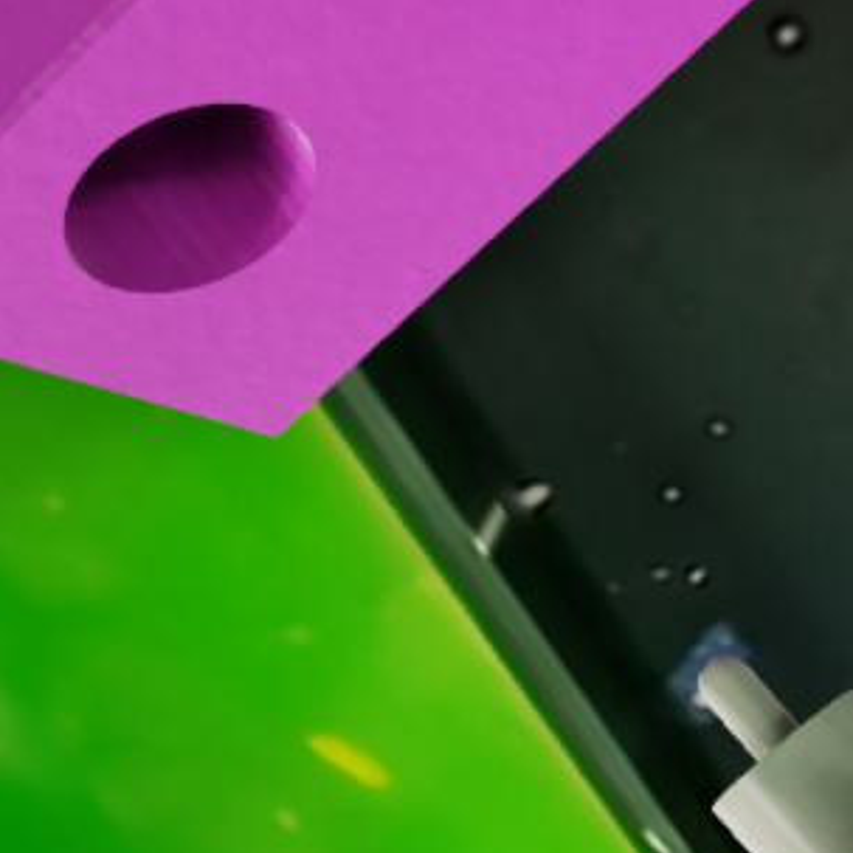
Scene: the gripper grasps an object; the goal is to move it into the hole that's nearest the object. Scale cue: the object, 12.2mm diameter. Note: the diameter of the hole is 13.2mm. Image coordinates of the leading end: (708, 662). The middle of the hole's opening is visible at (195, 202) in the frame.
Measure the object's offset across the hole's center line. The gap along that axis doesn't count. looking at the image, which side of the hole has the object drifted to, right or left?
right

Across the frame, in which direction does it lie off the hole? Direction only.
right

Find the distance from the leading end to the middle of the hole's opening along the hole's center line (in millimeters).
34.6 mm

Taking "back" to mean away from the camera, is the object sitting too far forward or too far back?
too far back

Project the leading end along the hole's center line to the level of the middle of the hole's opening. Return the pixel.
(346, 175)

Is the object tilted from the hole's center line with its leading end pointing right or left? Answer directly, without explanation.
Left

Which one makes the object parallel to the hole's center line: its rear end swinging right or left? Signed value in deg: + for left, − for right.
5

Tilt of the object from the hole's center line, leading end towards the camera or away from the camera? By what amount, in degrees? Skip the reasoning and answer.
Towards, 8°

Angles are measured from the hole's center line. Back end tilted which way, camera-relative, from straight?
Away from the camera.

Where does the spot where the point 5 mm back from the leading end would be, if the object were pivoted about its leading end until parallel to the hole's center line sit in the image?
(763, 736)

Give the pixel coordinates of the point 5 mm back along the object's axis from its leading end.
(769, 734)

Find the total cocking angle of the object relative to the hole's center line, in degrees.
9°
